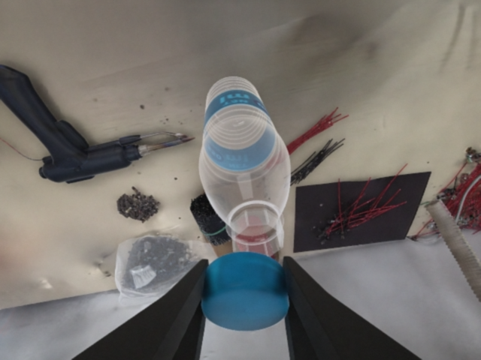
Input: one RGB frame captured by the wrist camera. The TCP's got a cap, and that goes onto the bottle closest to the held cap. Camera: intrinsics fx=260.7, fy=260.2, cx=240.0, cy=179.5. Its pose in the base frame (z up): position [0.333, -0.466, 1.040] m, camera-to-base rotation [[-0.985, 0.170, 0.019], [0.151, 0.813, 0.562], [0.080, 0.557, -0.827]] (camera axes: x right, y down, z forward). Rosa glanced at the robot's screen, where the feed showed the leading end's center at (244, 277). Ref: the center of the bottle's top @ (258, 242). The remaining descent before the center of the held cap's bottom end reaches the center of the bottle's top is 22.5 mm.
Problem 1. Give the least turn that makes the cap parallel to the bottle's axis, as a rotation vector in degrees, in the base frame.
[0, -5, 0]

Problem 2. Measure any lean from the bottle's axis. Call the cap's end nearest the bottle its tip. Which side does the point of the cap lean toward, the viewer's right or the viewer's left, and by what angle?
The viewer's right, 5°

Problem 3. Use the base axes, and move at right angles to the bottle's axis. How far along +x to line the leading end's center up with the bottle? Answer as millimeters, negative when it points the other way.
-7.9

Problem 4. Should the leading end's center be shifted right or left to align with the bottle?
Right

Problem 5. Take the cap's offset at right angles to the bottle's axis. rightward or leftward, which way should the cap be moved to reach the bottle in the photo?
rightward

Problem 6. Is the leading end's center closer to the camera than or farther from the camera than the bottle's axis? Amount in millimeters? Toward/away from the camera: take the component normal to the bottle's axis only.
Closer, 5.7 mm

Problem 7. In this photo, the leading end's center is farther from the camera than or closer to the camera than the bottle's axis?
Closer
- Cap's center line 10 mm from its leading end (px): (245, 300)
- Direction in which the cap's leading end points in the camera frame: [0.01, -0.58, 0.82]
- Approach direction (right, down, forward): [-0.08, -0.56, 0.83]
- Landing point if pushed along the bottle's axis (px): (240, 236)
